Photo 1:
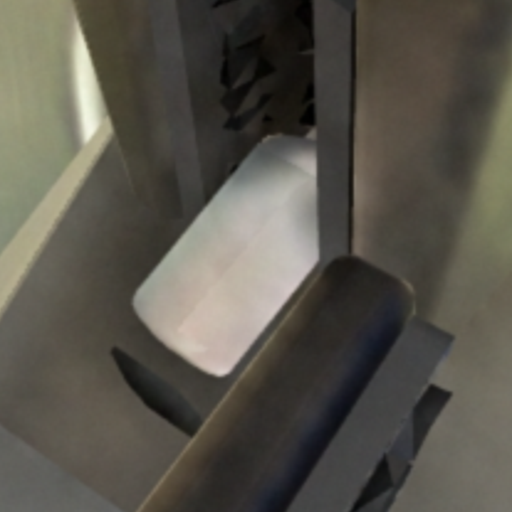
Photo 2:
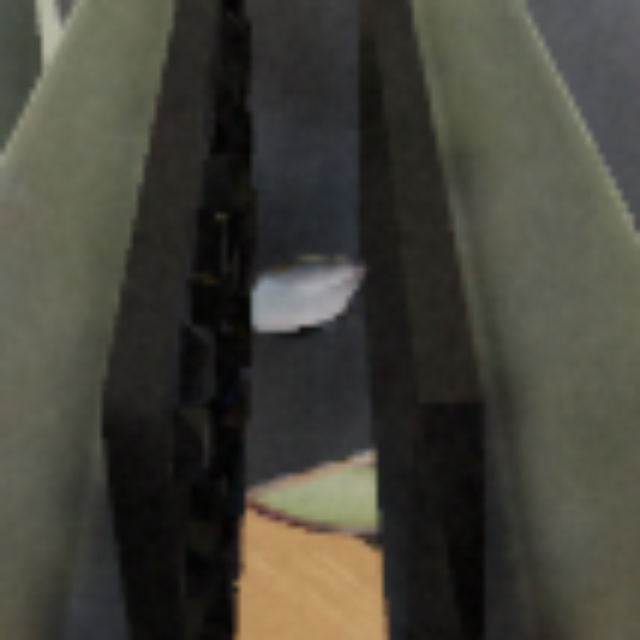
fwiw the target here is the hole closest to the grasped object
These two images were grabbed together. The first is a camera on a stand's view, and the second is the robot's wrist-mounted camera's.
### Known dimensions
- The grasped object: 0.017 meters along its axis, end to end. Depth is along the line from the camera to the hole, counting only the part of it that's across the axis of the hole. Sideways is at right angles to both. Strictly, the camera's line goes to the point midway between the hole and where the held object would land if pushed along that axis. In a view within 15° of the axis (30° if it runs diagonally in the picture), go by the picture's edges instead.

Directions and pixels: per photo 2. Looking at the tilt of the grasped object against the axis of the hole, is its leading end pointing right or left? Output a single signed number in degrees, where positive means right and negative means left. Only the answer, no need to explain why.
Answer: 1

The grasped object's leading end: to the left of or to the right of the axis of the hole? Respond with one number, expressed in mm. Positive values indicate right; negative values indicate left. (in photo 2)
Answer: -1

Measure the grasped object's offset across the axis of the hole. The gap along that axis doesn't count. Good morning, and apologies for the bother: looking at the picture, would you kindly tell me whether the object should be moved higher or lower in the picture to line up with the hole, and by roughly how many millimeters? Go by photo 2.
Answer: Higher, by 1 mm

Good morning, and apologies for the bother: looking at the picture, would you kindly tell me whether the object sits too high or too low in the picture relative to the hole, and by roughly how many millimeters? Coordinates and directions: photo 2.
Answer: Too low, by 1 mm

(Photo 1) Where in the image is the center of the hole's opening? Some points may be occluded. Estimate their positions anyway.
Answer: (162, 398)

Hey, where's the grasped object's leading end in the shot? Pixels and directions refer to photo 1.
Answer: (170, 346)

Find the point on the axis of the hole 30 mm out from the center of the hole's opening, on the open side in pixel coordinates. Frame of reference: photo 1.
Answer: (477, 39)

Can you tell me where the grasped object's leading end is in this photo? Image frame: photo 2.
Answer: (285, 318)

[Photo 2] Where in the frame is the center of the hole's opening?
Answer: (299, 315)

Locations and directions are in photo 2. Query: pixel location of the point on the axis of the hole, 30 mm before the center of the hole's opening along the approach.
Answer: (375, 213)

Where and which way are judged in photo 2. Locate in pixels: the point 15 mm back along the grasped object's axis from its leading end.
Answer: (312, 274)

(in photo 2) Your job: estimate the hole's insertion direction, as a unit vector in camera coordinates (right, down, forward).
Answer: [-0.14, 0.37, 0.92]

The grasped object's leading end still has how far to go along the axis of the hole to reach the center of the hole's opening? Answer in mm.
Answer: 4 mm

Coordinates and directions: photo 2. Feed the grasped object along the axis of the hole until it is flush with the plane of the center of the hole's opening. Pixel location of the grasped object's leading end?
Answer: (279, 327)

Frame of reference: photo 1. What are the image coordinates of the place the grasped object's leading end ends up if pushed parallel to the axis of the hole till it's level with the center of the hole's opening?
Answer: (136, 385)

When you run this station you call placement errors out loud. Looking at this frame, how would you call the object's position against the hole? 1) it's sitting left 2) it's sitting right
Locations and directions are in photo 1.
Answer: 1

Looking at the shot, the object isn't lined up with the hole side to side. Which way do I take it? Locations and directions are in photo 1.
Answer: Right
